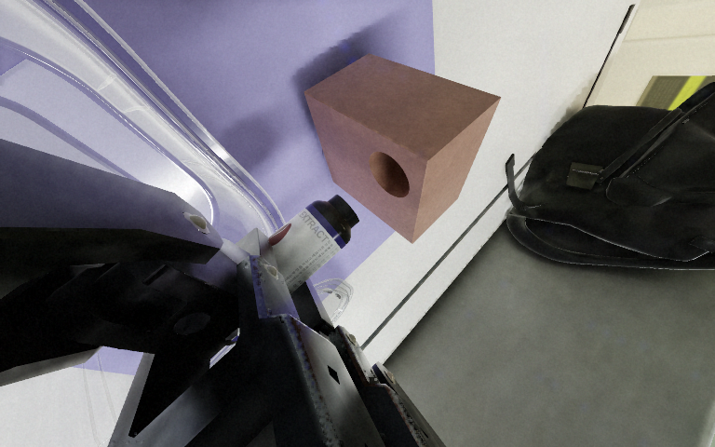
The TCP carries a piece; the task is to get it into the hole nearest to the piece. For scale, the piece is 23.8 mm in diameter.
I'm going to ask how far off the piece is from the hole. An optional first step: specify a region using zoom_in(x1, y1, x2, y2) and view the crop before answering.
zoom_in(240, 100, 500, 360)
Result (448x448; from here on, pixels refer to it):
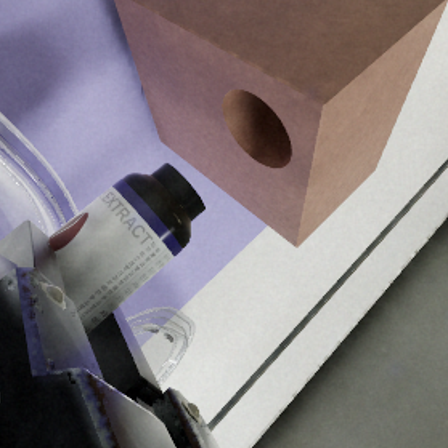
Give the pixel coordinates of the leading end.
(184, 186)
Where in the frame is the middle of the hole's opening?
(255, 131)
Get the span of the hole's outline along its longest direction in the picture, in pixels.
93 px
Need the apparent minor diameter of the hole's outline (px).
48 px
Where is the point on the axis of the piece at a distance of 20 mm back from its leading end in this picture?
(125, 237)
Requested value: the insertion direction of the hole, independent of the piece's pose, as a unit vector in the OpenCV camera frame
[0.72, -0.63, 0.28]
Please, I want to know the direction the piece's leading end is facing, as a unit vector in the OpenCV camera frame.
[0.74, -0.65, 0.17]
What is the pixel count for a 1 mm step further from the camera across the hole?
1.7
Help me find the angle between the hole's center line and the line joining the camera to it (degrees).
60°
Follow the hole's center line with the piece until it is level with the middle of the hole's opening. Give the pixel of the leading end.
(261, 123)
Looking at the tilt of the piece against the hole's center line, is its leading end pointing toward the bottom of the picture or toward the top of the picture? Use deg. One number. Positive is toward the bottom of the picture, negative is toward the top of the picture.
-1
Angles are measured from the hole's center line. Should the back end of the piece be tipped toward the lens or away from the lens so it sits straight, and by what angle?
Toward the lens, 6°
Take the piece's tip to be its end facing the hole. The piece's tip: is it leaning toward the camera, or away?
toward
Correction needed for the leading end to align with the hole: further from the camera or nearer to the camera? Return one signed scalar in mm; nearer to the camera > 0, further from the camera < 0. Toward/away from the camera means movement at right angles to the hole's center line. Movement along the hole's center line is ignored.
-5
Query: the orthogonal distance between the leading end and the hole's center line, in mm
5 mm
